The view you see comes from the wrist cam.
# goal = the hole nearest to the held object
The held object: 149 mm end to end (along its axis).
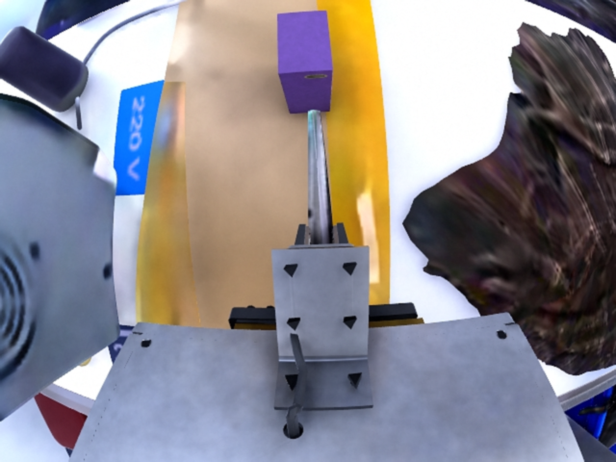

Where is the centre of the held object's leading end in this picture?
(314, 110)
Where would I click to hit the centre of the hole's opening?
(315, 76)
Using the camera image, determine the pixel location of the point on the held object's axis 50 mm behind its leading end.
(318, 187)
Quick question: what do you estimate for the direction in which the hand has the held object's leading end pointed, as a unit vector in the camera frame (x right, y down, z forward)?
[-0.05, -0.99, -0.09]
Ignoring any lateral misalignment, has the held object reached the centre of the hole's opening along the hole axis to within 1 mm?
no
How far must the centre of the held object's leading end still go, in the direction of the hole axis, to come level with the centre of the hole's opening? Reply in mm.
25 mm
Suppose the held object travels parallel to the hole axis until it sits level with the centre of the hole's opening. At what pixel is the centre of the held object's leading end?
(311, 76)
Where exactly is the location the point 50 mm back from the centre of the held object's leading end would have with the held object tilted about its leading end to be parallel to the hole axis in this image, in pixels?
(318, 186)
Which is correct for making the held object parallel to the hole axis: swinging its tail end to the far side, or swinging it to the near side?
near side
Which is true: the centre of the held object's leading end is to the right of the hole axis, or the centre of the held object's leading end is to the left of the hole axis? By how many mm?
left, 3 mm
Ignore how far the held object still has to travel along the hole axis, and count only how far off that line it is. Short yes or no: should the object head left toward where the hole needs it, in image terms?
No
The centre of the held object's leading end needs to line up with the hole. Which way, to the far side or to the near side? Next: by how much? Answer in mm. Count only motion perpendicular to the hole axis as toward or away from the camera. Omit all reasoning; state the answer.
0 mm
